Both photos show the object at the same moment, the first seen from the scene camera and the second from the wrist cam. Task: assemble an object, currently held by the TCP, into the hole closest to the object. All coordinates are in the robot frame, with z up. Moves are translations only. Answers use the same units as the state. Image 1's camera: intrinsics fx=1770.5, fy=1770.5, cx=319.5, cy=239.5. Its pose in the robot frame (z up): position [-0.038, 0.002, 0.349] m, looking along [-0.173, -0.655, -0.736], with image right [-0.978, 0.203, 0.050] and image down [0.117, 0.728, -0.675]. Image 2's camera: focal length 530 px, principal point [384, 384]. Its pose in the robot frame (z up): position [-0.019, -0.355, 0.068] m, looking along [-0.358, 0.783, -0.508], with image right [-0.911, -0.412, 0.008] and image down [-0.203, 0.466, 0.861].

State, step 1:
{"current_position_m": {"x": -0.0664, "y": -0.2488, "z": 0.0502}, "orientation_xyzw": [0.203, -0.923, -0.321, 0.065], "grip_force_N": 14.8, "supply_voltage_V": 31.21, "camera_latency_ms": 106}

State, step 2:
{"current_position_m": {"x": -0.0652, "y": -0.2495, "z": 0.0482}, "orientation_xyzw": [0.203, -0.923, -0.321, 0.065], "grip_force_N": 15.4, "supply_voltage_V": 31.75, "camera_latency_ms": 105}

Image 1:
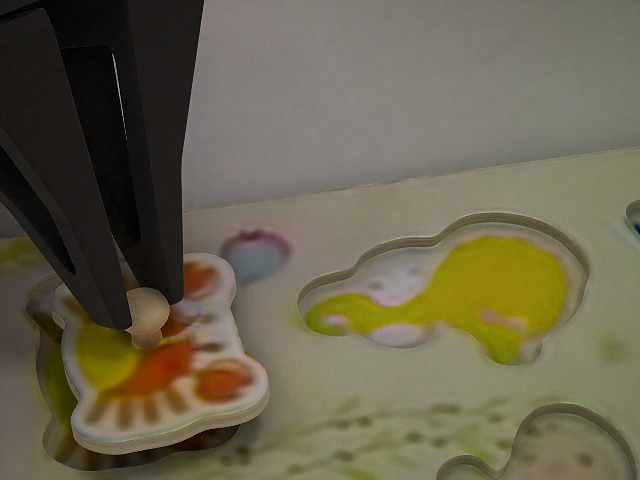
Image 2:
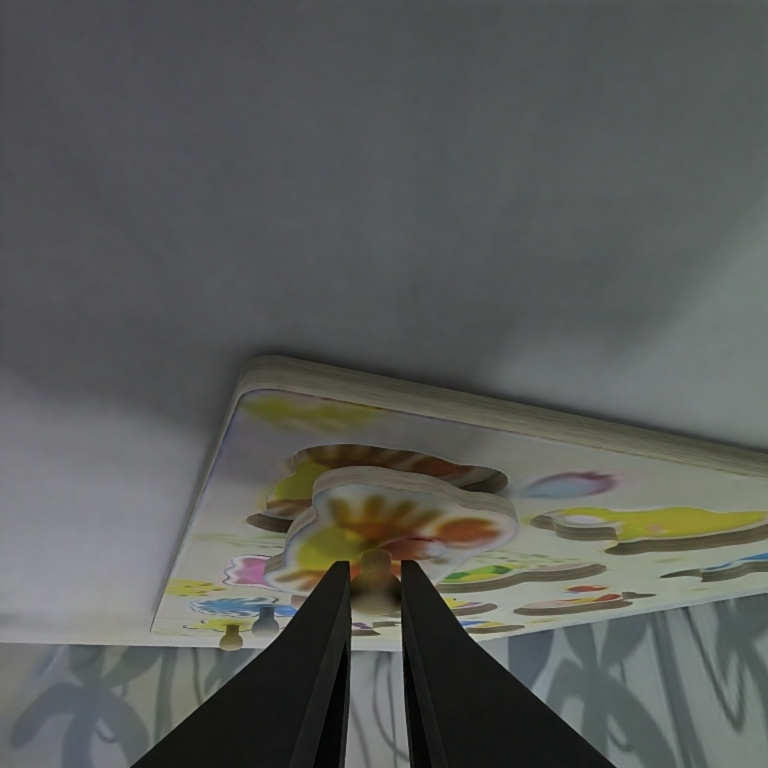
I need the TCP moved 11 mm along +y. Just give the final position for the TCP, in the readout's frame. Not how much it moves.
{"x": -0.0652, "y": -0.2385, "z": 0.0482}
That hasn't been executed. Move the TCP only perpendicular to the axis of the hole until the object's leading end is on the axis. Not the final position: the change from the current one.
{"x": 0.0055, "y": -0.0047, "z": 0.0000}
